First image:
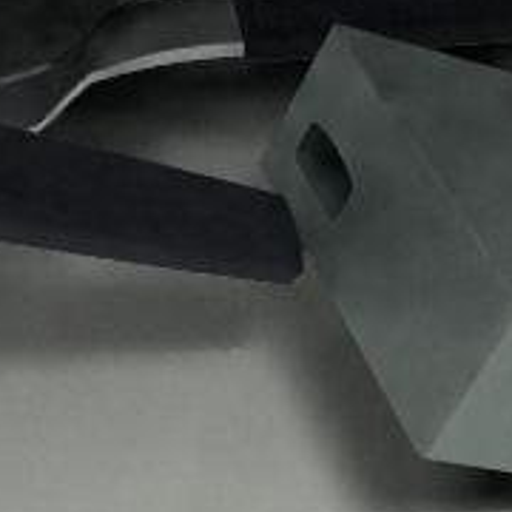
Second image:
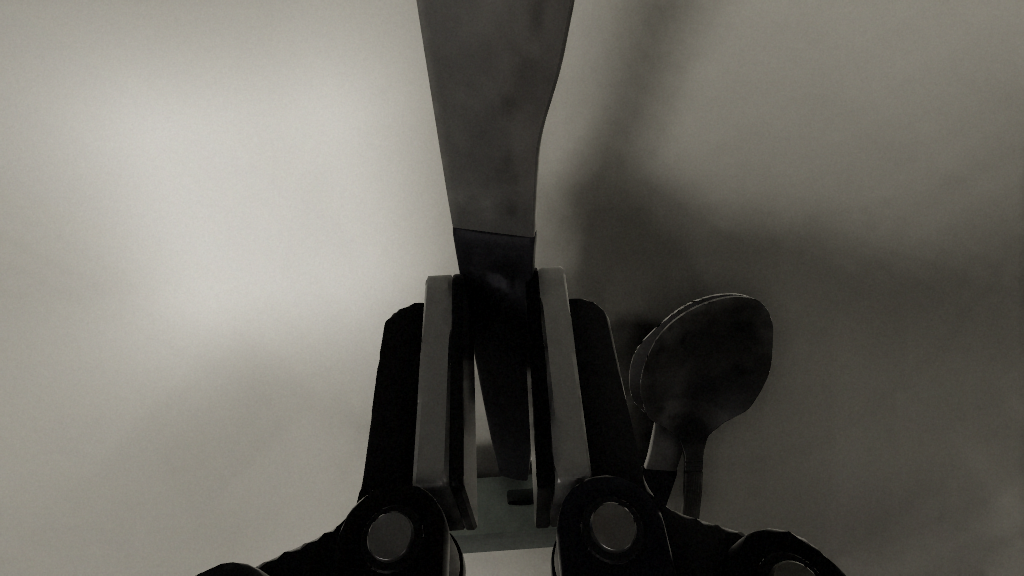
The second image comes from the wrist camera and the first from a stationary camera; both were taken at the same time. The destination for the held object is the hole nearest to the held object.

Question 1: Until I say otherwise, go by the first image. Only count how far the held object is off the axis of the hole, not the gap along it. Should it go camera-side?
Yes.
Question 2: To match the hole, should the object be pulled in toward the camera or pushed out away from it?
Pulled in
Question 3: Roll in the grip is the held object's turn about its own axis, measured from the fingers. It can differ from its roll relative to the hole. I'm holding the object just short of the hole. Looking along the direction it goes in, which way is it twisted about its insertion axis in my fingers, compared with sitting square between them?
Clockwise
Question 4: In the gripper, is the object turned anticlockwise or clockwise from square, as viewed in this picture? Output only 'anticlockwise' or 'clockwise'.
clockwise
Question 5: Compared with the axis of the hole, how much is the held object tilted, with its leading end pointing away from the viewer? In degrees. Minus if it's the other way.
0
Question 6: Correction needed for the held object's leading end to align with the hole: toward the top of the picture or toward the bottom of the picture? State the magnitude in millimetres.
Up, 7.6 mm
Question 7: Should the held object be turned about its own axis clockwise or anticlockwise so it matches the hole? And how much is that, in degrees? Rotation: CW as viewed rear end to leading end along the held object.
Anticlockwise, 16°
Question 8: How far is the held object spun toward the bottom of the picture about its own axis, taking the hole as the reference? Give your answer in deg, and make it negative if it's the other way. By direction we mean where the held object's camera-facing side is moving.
16
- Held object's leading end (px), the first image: (295, 241)
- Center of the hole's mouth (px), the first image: (324, 168)
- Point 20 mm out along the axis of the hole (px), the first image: (147, 126)
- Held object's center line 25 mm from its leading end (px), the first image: (69, 194)
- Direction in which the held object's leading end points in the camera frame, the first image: [0.85, 0.16, 0.50]
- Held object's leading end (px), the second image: (514, 475)
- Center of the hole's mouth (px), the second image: (524, 497)
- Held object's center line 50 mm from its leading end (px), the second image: (509, 408)
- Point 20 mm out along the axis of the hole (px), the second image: (524, 476)
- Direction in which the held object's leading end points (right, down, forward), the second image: [0.03, 0.64, 0.76]
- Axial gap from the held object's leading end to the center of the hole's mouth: 0.9 mm
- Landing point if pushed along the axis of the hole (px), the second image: (514, 476)
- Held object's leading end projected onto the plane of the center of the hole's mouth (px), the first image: (303, 243)
